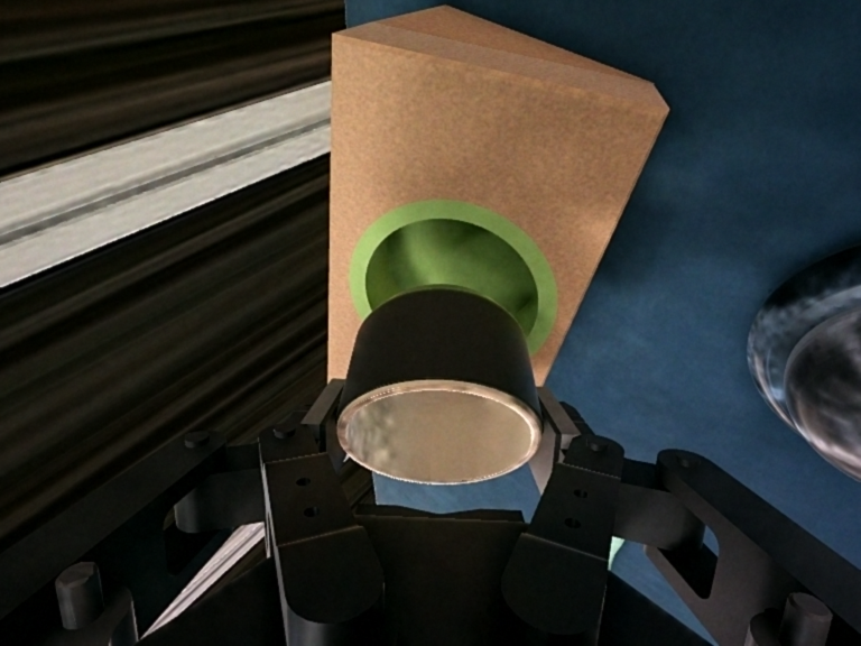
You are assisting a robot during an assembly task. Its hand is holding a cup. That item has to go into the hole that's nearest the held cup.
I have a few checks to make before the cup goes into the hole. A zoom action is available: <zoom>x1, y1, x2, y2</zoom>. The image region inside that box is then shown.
<zoom>270, 150, 620, 500</zoom>
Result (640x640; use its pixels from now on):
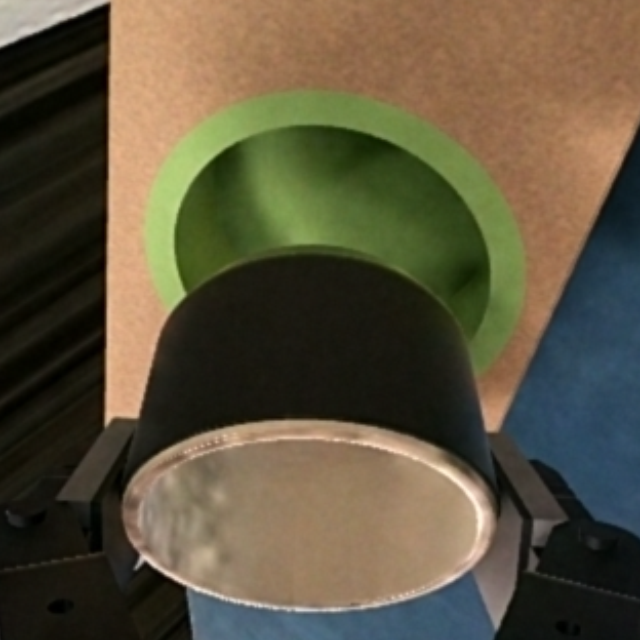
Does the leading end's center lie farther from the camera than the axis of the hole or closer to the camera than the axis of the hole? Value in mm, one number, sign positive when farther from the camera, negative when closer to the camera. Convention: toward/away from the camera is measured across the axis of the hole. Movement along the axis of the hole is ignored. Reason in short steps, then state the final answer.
Leading end at (312, 334), hole at (326, 274)
Gap along the axis ≈ 7.5 mm
Pushed straight in, it lands at (321, 311)
Its miss has a component of 35.9 px farther from the camera
Scale that way ≈ 4.09 px/mm
Offset = 35.9 / 4.09 = 8.8 mm
Final answer: 8.8
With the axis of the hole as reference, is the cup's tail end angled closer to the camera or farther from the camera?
Farther
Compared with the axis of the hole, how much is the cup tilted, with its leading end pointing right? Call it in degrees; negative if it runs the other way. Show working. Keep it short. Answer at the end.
Leading end at (312, 334)
30 mm back along its center line: (309, 471)
If it were straight, that would be at (271, 448)
The difference has a component of 43.8 px right
At about 6.11 px/mm, that's 43.8 / 6.11 = 7.2 mm
Its tail end leans asin(7.2 / 30) = 14° that way, so its leading end points left
Final answer: -14
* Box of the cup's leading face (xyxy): [184, 239, 442, 410]
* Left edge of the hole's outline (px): (175, 220)
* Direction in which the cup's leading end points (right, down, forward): [0.03, -0.74, 0.67]
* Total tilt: 15 deg
